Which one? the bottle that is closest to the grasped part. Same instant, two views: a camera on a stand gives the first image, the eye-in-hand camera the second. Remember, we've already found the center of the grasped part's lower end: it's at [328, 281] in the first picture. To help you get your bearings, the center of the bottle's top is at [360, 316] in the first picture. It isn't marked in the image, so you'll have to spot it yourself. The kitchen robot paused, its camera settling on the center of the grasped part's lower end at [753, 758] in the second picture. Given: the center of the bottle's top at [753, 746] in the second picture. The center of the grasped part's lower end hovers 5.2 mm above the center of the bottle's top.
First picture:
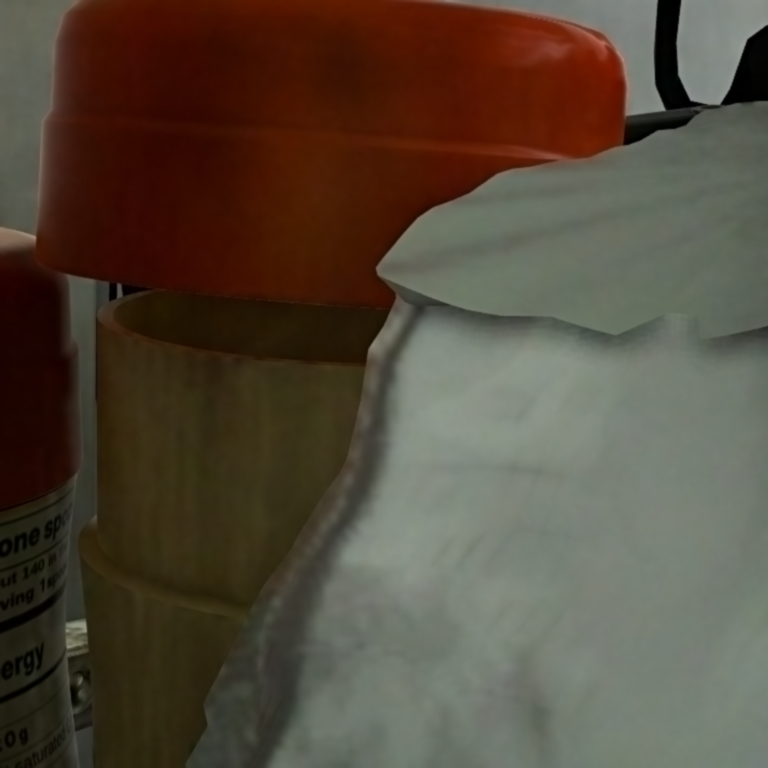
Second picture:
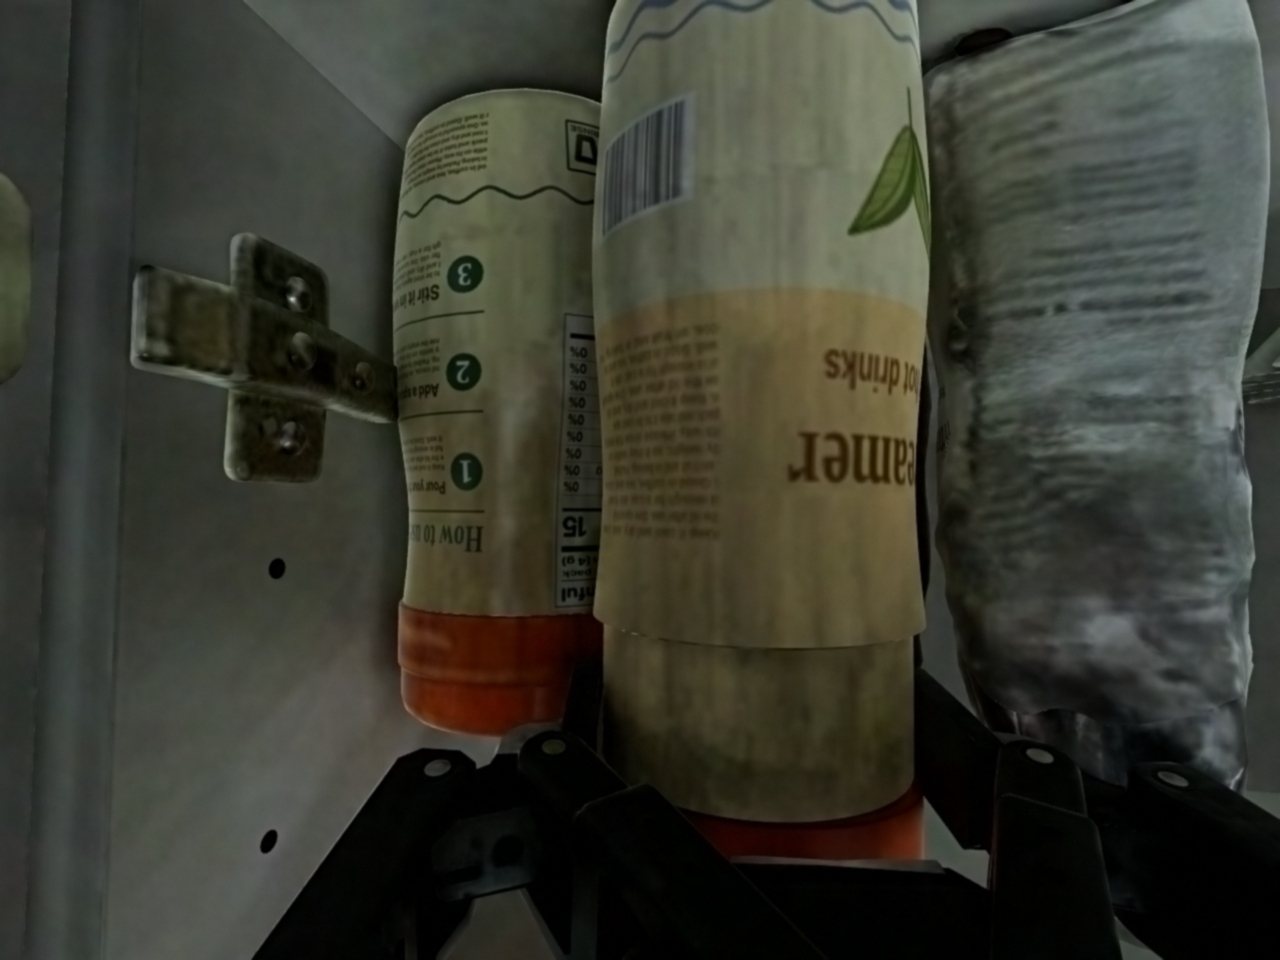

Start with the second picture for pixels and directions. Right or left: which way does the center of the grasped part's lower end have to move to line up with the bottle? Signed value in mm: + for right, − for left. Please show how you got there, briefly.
Leading end at [753, 758], bottle at [753, 746]
Gap along the axis ≈ 5.2 mm
Pushed straight on, it lands at [753, 736]
Its miss has a component of 0.3 px left
Scale that way ≈ 4.36 px/mm
Offset = 0.3 / 4.36 = 0.1 mm
Answer: 0.1
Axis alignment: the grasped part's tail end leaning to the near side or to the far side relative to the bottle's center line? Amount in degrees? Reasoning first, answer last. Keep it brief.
Leading end at [753, 758]
20 mm back along its center line: [751, 847]
If it were straight, that would be at [753, 844]
The difference has a component of 3.7 px to the near side
At about 2.25 px/mm, that's 3.7 / 2.25 = 1.6 mm
Its tail end leans asin(1.6 / 20) = 5° that way, so its leading end points to the far side
Answer: 5° to the near side
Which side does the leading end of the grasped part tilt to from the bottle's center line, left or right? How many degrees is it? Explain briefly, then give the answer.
Leading end at [753, 758]
20 mm back along its center line: [751, 847]
If it were straight, that would be at [753, 844]
The difference has a component of 2.1 px left
At about 4.33 px/mm, that's 2.1 / 4.33 = 0.5 mm
Its tail end leans asin(0.5 / 20) = 1° that way, so its leading end points right
Answer: 1° right
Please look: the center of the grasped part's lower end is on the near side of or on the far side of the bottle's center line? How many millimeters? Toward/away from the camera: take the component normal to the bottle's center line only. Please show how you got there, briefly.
The second picture: leading end at [753, 758], bottle at [753, 746]
The first picture: leading end at [328, 281], bottle at [360, 316]
Let g be the gap along the axis, d the offset away from the second picture's camera, and s the offset to the right in the second picture
s ≈ -0.1 mm
In the second picture it looks 2.6 mm out along the axis: 0.94 g - 0.35 d = 2.6
In the first picture it looks -4.3 mm across the axis (right is positive): -0.66 d + 0.75 s = -4.3
Solving: g = 5.1 mm, d = 6.4 mm
Answer: 6.4 mm to the far side
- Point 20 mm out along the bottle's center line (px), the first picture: [366, 164]
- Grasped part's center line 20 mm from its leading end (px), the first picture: [339, 125]
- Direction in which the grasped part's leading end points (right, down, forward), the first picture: [-0.07, 0.99, 0.13]
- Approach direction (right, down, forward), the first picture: [-0.04, 0.98, 0.20]
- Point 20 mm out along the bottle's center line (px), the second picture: [753, 836]
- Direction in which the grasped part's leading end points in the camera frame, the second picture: [0.04, -0.99, 0.12]
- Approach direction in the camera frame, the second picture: [0.01, -1.00, 0.04]
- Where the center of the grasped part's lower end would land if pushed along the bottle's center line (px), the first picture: [327, 321]
